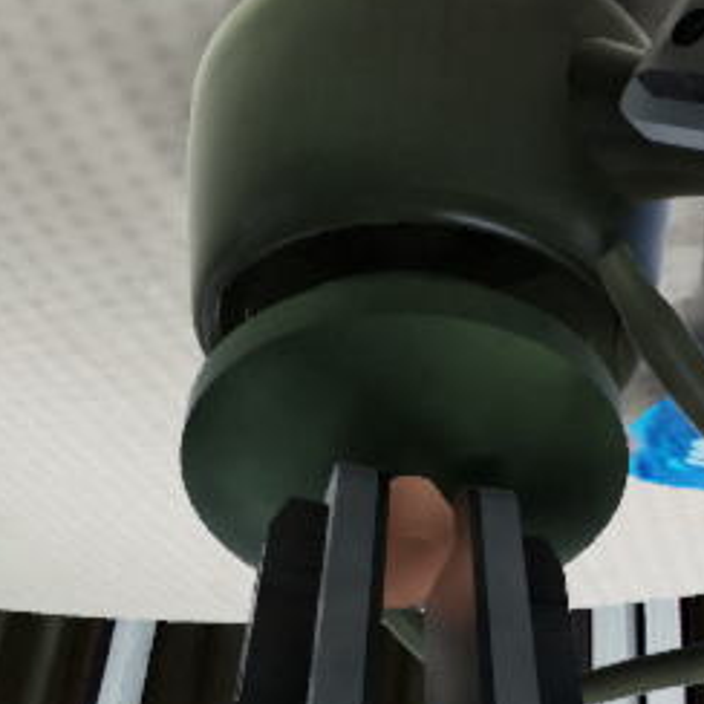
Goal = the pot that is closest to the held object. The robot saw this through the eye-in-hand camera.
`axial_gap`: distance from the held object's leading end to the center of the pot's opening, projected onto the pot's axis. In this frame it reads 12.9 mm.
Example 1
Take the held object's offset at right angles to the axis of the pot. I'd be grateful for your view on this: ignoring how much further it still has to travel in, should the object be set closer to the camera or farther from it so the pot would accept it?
farther

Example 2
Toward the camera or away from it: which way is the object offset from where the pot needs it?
Toward

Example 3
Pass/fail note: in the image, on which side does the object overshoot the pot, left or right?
Left

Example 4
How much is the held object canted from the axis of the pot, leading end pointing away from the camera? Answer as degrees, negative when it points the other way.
13.8
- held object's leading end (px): [405, 415]
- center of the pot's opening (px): [416, 363]
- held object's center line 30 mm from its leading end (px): [402, 570]
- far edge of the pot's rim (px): [408, 461]
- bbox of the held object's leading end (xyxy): [226, 271, 584, 526]
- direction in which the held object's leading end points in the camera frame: [0.02, -0.50, 0.86]
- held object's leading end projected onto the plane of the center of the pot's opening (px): [410, 348]
